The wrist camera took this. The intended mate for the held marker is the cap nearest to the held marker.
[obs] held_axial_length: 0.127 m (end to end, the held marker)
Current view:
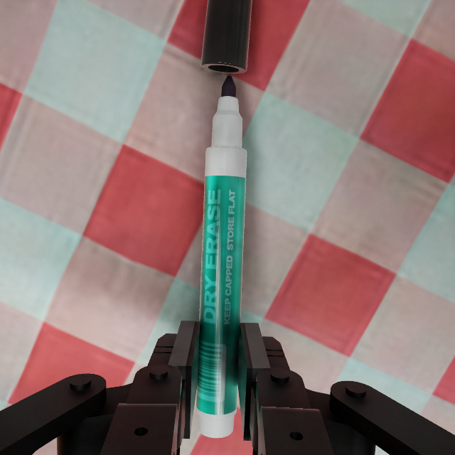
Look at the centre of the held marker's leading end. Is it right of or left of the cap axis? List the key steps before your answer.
Leading end at (229, 75), cap at (223, 68)
Gap along the axis ≈ 2.2 mm
Pushed straight in, it lands at (229, 69)
Its miss has a component of 6.4 px right
Scale that way ≈ 2.82 px/mm
Offset = 6.4 / 2.82 = 2.3 mm
Final answer: Right

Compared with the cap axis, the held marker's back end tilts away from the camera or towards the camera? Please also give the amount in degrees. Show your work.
If it were straight, the held marker would be seen about 80° from end-on
It's seen about 71° from end-on
Its back end leans 80 - 71 = 9° towards the camera, so its leading end points away from the camera
Final answer: Towards, 9°

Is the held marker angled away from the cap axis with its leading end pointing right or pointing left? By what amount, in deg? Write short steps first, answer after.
Leading end at (229, 75)
50 mm back along its center line: (223, 216)
If it were straight, that would be at (215, 214)
The difference has a component of 7.9 px right
At about 2.72 px/mm, that's 7.9 / 2.72 = 2.9 mm
Its back end leans asin(2.9 / 50) = 3° that way, so its leading end points left
Final answer: Left, 3°

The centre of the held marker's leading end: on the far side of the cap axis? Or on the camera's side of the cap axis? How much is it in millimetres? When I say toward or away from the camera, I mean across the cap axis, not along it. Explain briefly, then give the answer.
Leading end at (229, 75), cap at (223, 68)
Gap along the axis ≈ 2.2 mm
Pushed straight in, it lands at (229, 69)
Its miss has a component of 0.0 px towards the camera
Scale that way ≈ 0.56 px/mm
Offset = 0.0 / 0.56 = 0.0 mm
Final answer: 0.0 mm
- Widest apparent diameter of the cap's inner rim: 31 px
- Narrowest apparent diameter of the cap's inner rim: 6 px
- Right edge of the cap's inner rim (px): (239, 70)
